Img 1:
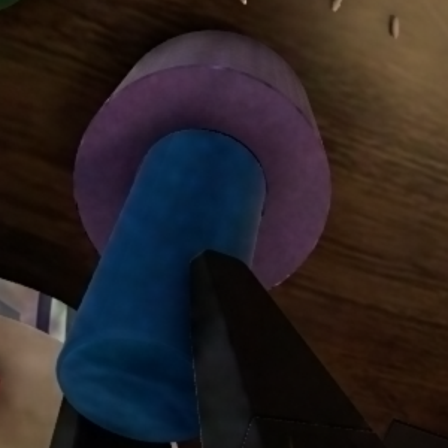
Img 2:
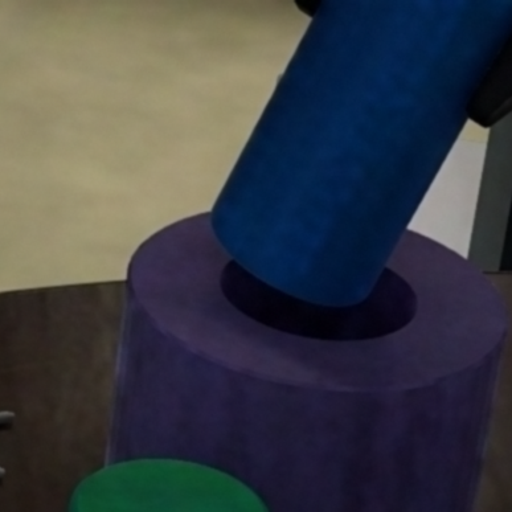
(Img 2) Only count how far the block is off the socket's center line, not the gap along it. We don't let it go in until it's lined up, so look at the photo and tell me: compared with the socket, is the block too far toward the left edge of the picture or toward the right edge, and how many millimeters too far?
Toward the left edge, 5.9 mm
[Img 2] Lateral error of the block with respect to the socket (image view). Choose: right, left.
Left
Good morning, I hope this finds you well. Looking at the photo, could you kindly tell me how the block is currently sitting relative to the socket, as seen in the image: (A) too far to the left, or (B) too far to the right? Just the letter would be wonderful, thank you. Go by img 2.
A
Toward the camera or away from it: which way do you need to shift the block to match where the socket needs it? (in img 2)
Away
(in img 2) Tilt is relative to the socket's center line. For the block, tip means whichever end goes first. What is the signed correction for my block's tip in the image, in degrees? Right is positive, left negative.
18°
